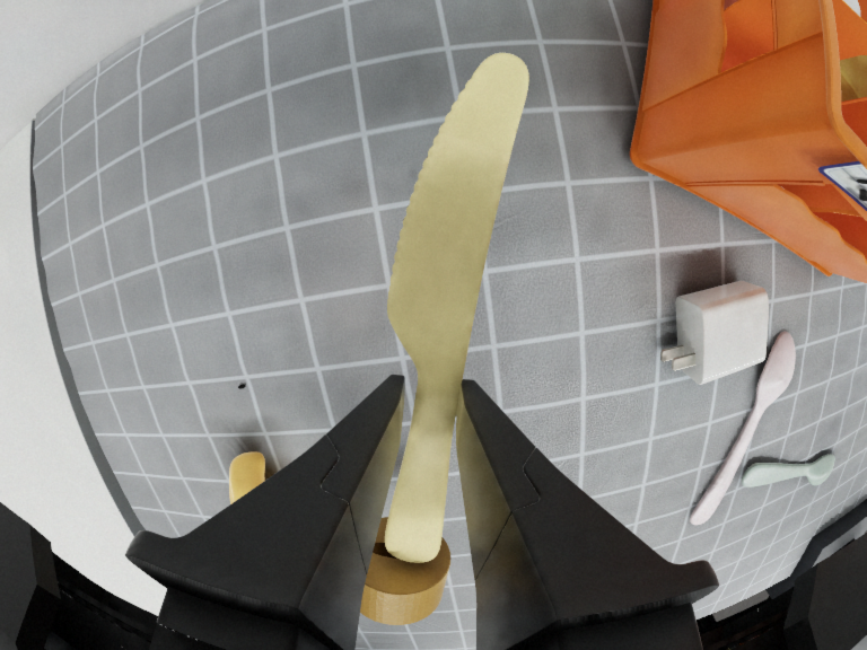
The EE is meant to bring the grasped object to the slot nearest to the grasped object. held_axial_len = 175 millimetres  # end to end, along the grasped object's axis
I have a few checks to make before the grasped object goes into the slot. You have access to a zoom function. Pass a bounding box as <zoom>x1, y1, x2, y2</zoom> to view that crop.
<zoom>240, 350, 500, 610</zoom>
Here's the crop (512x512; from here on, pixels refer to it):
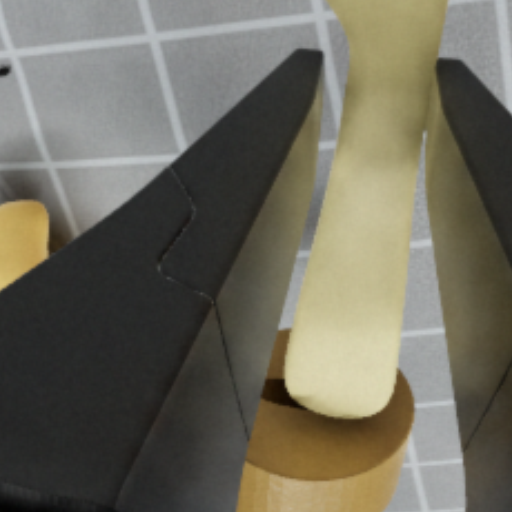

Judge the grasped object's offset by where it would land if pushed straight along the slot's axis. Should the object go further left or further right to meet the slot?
left

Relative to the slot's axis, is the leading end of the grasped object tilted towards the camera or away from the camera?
away

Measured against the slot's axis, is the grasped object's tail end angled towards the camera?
yes

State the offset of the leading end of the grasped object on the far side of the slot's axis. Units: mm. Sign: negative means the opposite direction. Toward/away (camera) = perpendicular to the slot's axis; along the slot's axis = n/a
-6.1

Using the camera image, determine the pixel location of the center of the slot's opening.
[310, 396]

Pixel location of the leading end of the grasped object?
[333, 412]

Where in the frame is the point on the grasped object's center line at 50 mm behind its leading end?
[356, 264]

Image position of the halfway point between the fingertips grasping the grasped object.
[386, 71]

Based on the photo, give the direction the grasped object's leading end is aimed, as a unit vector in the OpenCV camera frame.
[-0.12, 0.91, 0.40]

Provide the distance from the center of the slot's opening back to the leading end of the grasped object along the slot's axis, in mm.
2.7 mm
